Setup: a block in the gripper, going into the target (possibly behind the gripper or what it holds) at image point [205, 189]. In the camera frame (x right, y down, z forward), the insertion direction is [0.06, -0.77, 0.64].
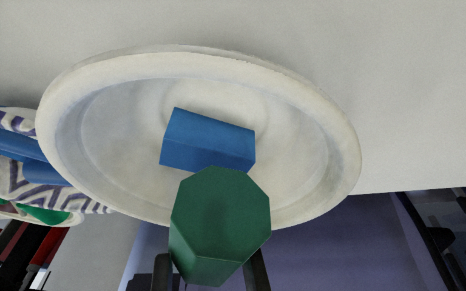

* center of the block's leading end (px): (219, 190)
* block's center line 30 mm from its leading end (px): (212, 251)
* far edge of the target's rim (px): (202, 229)
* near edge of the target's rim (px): (213, 78)
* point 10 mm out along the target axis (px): (202, 206)
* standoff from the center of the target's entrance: 3 mm
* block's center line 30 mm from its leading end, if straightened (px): (213, 253)
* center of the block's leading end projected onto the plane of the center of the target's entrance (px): (220, 184)

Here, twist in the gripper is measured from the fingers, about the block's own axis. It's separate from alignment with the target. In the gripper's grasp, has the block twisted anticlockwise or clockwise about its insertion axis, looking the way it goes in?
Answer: Clockwise

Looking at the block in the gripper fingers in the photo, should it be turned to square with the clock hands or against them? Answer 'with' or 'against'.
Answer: against

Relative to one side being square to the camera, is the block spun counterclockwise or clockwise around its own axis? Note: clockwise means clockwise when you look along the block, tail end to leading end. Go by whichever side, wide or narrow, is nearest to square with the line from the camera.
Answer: clockwise

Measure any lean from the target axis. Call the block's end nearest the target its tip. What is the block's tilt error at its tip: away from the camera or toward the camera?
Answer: The tip is off by 5° away from the camera.

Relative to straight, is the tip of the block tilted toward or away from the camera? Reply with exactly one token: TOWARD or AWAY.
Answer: AWAY

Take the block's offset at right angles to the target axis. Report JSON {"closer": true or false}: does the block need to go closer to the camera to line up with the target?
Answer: {"closer": false}

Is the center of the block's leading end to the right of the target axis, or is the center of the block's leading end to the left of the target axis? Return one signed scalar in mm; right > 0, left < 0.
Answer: 8

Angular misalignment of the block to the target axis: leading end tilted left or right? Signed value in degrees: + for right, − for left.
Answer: 1
